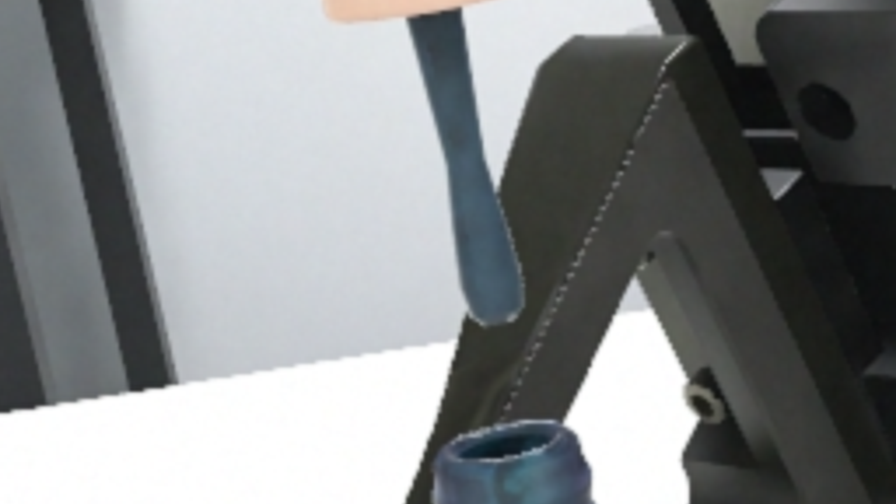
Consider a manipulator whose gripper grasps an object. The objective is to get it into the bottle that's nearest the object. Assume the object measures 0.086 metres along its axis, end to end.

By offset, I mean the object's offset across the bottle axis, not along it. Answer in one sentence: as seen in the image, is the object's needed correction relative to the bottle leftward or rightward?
Its needed correction is leftward.
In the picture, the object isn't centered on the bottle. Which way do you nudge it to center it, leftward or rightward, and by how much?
Leftward, 1 mm
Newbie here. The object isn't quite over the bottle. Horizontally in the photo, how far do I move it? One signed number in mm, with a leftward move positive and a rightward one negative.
+1 mm
